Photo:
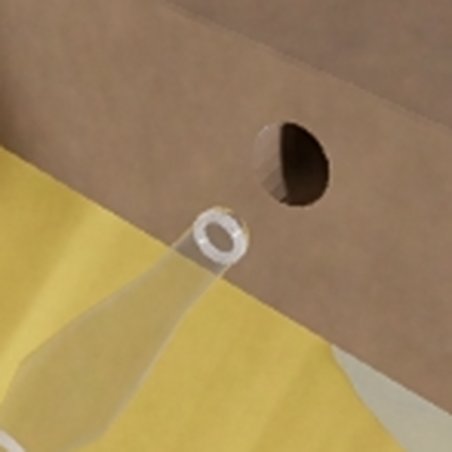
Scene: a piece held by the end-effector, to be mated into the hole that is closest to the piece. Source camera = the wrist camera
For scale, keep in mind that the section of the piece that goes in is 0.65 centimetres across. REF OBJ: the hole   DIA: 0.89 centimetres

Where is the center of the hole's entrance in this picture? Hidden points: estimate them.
(289, 165)
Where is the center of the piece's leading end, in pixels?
(239, 217)
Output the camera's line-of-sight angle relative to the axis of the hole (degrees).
45.8
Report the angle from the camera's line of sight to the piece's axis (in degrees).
50.2
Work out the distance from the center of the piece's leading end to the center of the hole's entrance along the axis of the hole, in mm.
11.7
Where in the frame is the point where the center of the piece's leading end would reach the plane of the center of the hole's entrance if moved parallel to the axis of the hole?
(318, 147)
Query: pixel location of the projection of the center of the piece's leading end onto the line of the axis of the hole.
(213, 232)
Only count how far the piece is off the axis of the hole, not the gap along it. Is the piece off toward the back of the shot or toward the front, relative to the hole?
Toward the front
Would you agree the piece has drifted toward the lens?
Yes
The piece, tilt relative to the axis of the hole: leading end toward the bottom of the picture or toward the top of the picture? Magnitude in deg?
4.1° up
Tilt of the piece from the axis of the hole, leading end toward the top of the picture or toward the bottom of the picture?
up
